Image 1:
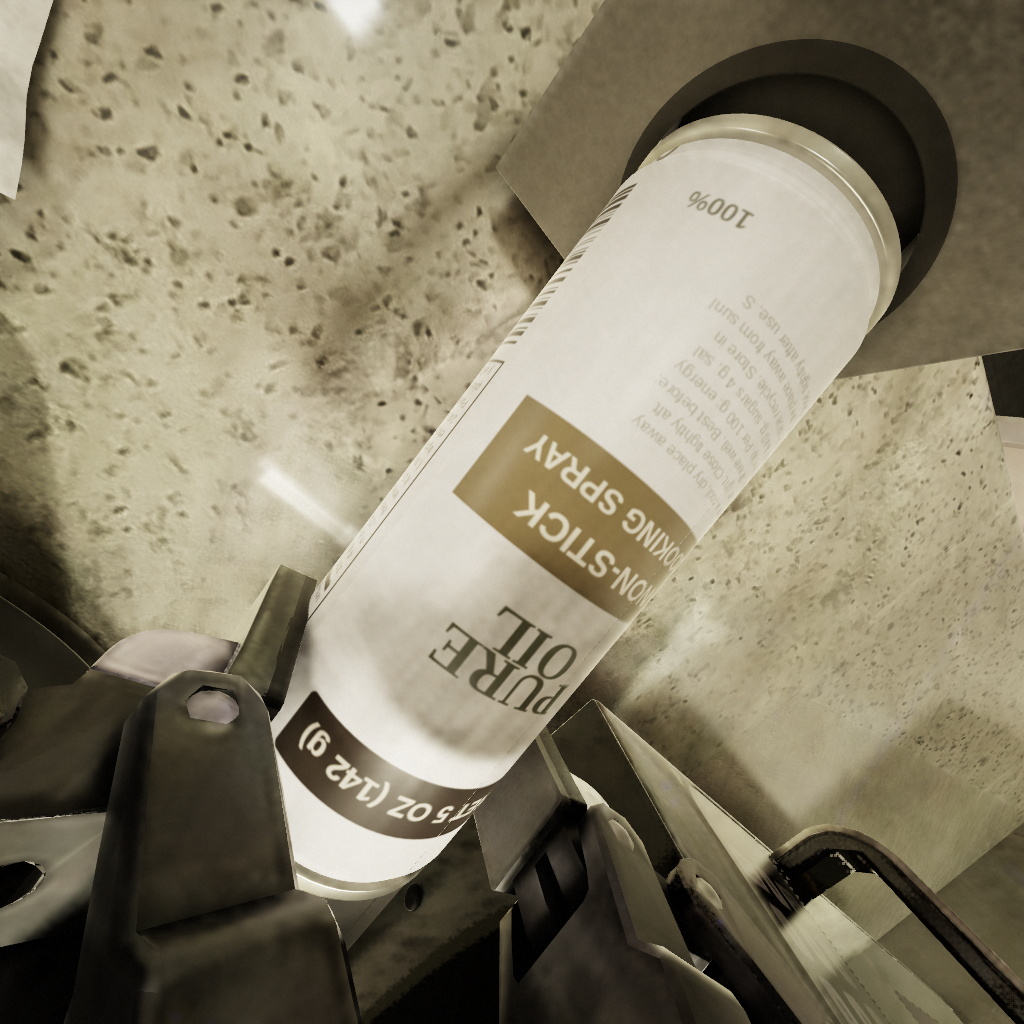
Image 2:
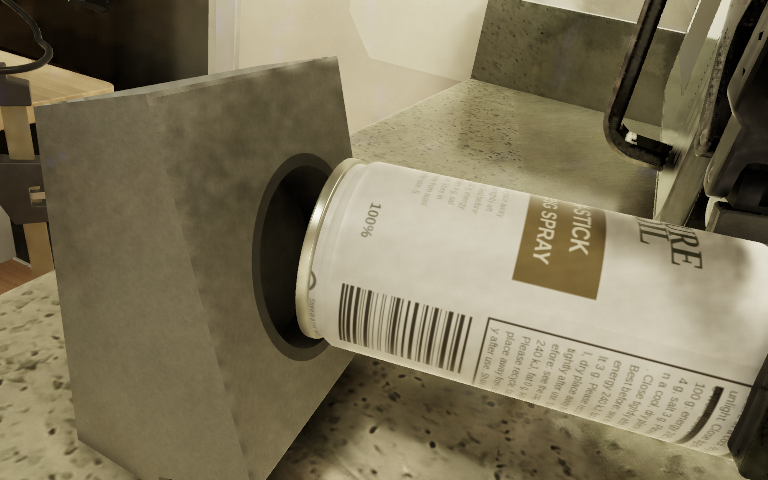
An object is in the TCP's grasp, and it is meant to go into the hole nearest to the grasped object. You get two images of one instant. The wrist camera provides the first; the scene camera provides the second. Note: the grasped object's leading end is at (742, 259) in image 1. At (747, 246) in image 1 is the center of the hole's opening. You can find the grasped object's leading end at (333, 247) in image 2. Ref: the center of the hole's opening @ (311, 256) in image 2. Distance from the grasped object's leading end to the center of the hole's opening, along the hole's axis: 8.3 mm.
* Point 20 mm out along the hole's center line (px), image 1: (701, 315)
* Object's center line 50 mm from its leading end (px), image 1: (577, 467)
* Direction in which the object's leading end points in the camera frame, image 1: [0.62, -0.78, -0.07]
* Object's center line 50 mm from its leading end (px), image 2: (510, 291)
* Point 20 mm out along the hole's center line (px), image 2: (375, 257)
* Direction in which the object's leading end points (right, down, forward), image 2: [-0.95, -0.23, 0.20]
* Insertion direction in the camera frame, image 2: [-0.93, 0.00, 0.37]
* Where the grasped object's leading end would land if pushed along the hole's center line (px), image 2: (307, 247)
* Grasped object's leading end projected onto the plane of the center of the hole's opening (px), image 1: (761, 230)
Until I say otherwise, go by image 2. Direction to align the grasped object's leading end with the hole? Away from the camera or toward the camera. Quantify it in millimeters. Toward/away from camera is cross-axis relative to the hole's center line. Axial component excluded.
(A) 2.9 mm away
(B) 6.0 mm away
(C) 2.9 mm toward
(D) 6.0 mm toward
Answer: A
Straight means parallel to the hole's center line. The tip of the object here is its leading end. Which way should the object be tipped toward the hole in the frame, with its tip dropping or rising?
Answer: dropping
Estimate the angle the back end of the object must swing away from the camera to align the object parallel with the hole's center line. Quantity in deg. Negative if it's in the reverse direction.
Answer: -10
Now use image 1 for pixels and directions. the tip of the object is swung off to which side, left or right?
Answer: right
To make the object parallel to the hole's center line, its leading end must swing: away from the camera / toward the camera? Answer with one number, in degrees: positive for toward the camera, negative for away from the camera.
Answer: -15
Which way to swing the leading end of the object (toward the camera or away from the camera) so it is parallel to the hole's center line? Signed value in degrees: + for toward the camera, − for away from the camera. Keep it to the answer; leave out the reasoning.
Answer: -15
